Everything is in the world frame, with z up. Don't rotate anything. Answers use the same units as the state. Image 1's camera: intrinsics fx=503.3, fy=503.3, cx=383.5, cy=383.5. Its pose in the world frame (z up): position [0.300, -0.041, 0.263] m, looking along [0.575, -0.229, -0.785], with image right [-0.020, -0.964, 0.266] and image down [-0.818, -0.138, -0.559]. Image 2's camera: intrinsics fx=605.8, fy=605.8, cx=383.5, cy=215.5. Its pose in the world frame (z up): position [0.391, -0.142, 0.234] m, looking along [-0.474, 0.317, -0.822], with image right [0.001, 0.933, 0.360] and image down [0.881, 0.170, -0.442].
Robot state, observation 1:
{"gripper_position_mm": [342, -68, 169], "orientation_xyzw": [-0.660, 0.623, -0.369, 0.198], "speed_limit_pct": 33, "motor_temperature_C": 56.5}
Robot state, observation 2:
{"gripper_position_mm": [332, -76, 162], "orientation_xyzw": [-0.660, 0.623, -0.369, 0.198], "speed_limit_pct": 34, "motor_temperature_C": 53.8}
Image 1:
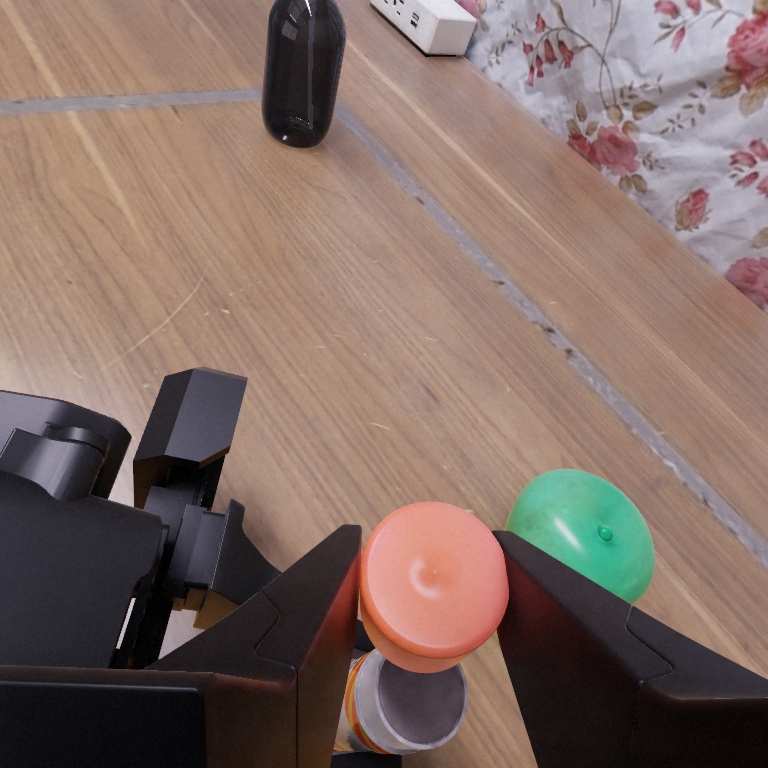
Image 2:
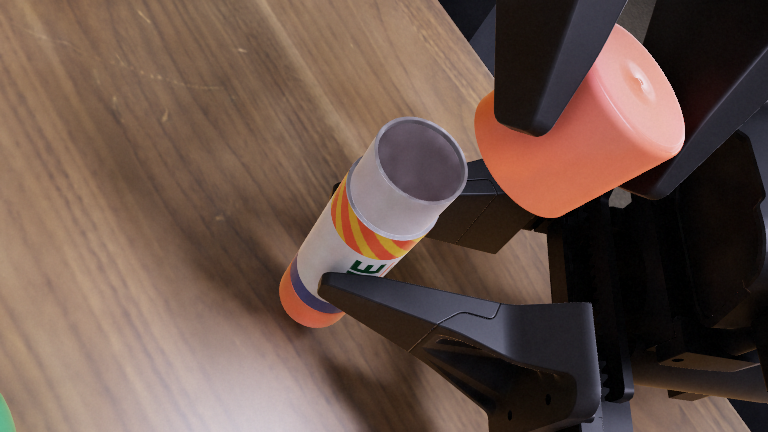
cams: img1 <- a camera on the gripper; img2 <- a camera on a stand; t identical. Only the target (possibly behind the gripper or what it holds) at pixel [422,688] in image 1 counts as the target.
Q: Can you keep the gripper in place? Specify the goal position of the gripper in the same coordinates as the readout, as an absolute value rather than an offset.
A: [332, -76, 162]
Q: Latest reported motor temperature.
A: 53.8 C
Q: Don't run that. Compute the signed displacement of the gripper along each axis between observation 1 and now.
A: [-10, -8, -7]
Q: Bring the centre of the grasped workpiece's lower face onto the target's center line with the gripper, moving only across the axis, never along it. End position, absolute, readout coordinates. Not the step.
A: [318, -85, 162]
